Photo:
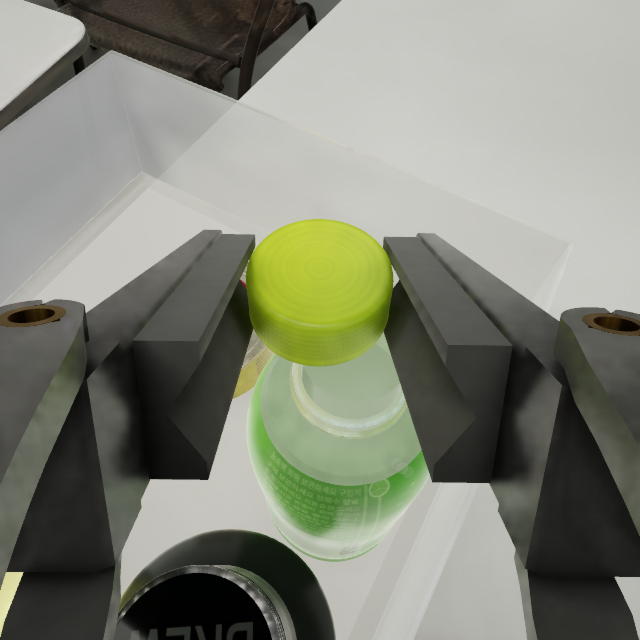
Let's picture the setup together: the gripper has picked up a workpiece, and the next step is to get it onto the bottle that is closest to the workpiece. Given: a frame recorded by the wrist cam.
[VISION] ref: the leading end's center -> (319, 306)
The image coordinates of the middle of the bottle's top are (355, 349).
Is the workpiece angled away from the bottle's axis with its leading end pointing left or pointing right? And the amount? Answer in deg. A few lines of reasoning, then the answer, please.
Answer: Leading end at (319, 306)
10 mm back along its center line: (319, 277)
If it were straight, that would be at (319, 280)
The difference has a component of 0.5 px left
At about 4.9 px/mm, that's 0.5 / 4.9 = 0.1 mm
Its tail end leans asin(0.1 / 10) = 1° that way, so its leading end points right
=> right, 1°
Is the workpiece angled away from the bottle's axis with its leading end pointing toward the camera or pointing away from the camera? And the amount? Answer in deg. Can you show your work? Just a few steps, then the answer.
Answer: Leading end at (319, 306)
10 mm back along its center line: (319, 277)
If it were straight, that would be at (319, 280)
The difference has a component of 3.6 px away from the camera
At about 4.07 px/mm, that's 3.6 / 4.07 = 0.9 mm
Its tail end leans asin(0.9 / 10) = 5° that way, so its leading end points toward the camera
=> toward, 5°
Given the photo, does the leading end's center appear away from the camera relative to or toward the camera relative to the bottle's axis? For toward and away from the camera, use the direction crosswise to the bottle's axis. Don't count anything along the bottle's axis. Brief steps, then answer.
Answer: Leading end at (319, 306), bottle at (355, 349)
Gap along the axis ≈ 10.9 mm
Pushed straight on, it lands at (318, 330)
Its miss has a component of 16.0 px away from the camera
Scale that way ≈ 3.76 px/mm
Offset = 16.0 / 3.76 = 4.3 mm
=> away
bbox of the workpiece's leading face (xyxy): [249, 254, 388, 366]
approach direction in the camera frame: [-0.02, 0.50, 0.87]
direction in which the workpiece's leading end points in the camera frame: [-0.01, 0.57, 0.82]
